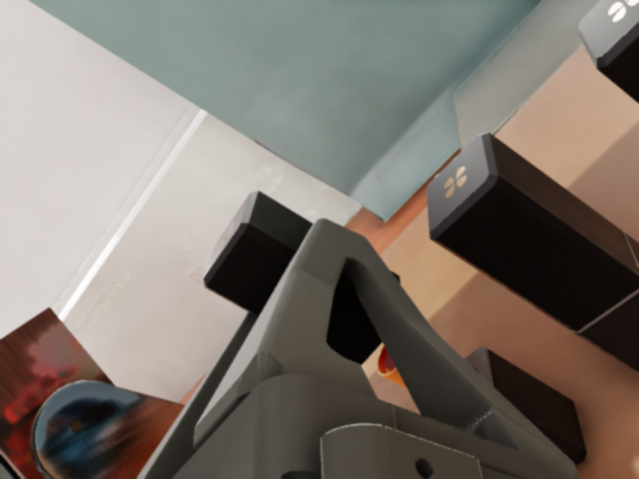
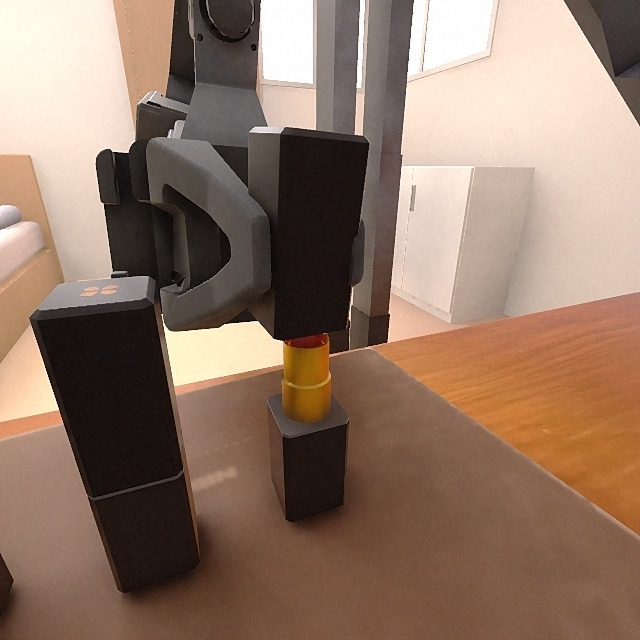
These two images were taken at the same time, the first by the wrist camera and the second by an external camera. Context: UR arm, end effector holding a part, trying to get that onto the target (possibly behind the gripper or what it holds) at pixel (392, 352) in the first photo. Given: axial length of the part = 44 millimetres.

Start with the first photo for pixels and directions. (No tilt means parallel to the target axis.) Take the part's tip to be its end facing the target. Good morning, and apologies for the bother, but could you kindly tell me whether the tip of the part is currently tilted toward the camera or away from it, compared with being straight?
Toward
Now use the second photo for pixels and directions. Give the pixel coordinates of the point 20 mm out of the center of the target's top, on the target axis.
(305, 269)
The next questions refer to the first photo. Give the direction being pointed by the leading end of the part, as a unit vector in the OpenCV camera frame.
[0.83, 0.50, 0.23]
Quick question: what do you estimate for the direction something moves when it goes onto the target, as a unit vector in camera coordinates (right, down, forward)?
[0.81, 0.50, 0.31]
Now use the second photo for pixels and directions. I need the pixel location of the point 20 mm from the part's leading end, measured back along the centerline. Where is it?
(301, 242)
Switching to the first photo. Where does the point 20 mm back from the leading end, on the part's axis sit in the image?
(310, 283)
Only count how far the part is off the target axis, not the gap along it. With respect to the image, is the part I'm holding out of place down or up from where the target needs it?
up
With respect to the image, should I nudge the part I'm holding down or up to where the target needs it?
down
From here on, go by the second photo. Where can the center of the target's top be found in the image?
(306, 338)
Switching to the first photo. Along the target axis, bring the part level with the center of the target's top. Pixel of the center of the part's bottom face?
(401, 336)
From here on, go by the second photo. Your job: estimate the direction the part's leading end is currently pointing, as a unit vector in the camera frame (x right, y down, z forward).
[-0.08, 0.90, 0.42]
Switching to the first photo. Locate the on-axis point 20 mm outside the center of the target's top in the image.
(329, 315)
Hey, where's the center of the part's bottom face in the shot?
(376, 322)
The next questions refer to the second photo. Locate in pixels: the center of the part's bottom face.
(297, 317)
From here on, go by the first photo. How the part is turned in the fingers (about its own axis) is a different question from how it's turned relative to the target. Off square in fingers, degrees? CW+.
-8°
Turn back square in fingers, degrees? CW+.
+8°
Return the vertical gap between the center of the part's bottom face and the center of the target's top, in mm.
8
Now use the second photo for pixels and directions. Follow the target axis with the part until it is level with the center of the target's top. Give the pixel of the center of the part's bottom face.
(297, 344)
